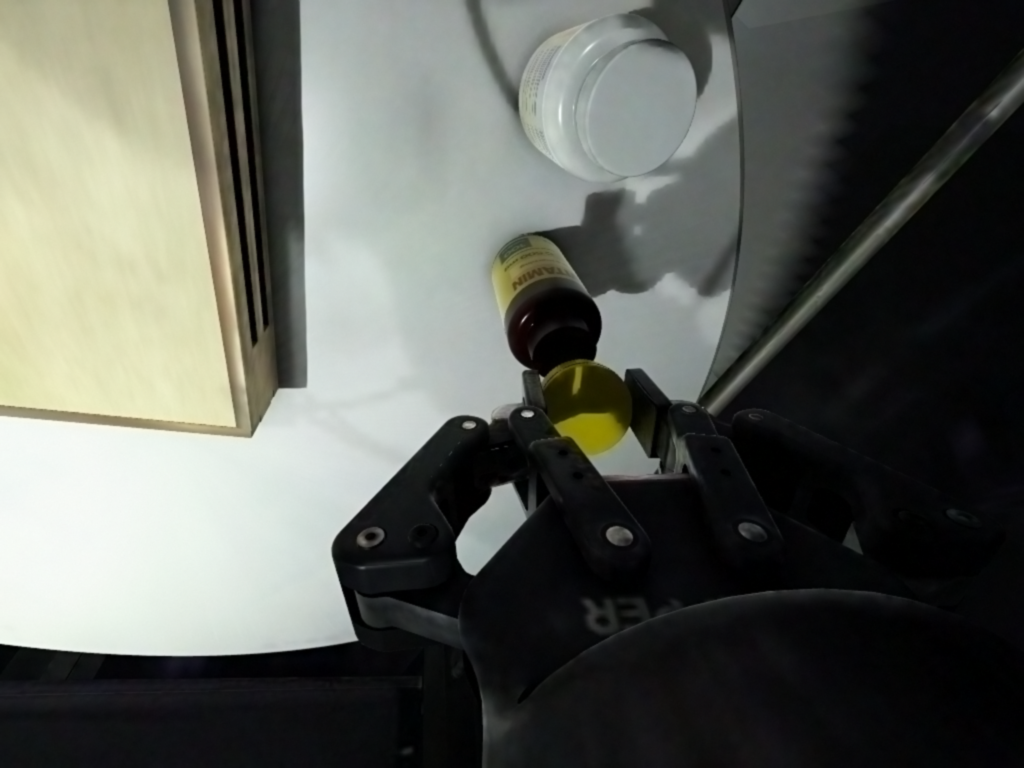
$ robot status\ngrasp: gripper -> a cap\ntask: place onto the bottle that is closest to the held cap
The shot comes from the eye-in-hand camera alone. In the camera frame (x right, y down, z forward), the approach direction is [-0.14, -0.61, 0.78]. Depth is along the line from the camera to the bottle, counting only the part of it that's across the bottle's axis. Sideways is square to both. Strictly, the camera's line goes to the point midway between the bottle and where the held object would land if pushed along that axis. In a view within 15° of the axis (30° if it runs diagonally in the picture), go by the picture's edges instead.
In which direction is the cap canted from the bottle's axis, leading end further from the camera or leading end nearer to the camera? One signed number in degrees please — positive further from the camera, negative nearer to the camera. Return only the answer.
28
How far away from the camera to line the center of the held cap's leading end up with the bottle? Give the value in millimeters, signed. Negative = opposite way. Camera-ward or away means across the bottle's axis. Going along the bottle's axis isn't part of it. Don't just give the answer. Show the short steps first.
Leading end at [579, 403], bottle at [564, 355]
Gap along the axis ≈ 26.9 mm
Pushed straight on, it lands at [565, 368]
Its miss has a component of 12.7 px further from the camera
Scale that way ≈ 1.6 px/mm
Offset = 12.7 / 1.6 = 7.9 mm
Answer: -7.9
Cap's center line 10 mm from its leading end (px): [584, 409]
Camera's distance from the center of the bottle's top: 19.5 cm
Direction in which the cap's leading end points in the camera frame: [-0.02, -0.19, 0.98]
